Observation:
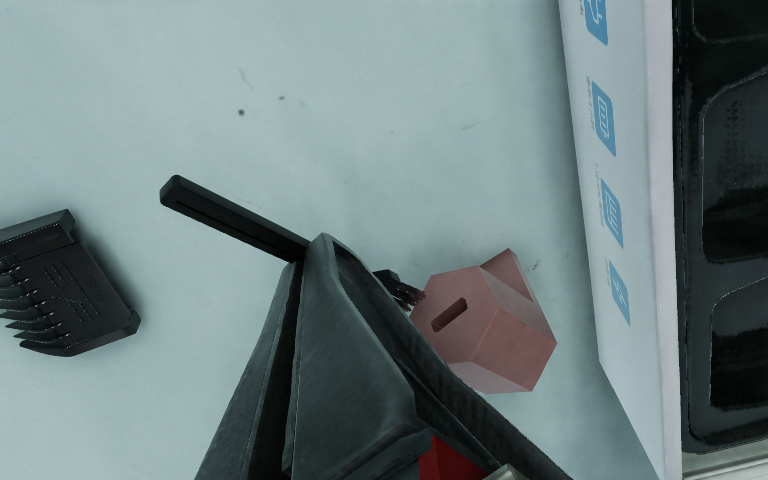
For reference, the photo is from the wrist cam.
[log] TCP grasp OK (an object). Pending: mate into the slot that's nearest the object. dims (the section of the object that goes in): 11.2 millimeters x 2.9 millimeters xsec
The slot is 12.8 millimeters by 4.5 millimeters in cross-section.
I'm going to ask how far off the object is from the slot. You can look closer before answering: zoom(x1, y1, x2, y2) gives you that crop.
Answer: zoom(370, 250, 510, 390)
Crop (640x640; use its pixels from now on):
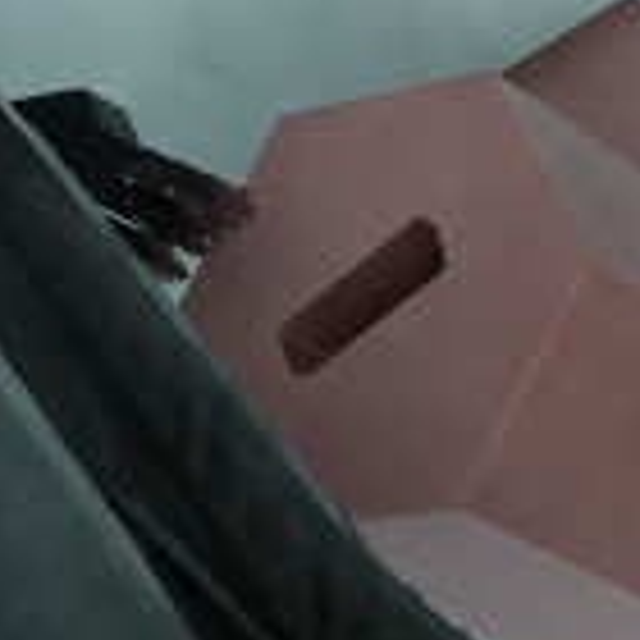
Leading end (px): (195, 255)
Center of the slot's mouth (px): (362, 297)
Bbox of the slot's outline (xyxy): [273, 209, 453, 386]
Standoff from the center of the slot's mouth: 5.7 mm
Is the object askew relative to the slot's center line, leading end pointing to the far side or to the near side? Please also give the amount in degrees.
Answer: 2 degrees to the far side
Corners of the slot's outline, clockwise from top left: (273, 330), (426, 209), (453, 263), (297, 386)
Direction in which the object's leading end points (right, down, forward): [0.65, 0.37, 0.67]
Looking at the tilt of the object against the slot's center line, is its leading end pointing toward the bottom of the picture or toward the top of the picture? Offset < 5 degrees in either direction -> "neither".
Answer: neither
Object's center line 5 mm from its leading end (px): (145, 231)
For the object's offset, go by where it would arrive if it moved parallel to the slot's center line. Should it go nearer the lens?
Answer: Yes
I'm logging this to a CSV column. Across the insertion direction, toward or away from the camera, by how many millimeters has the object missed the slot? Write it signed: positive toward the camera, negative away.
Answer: -8.6
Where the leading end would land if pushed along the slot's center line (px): (251, 285)
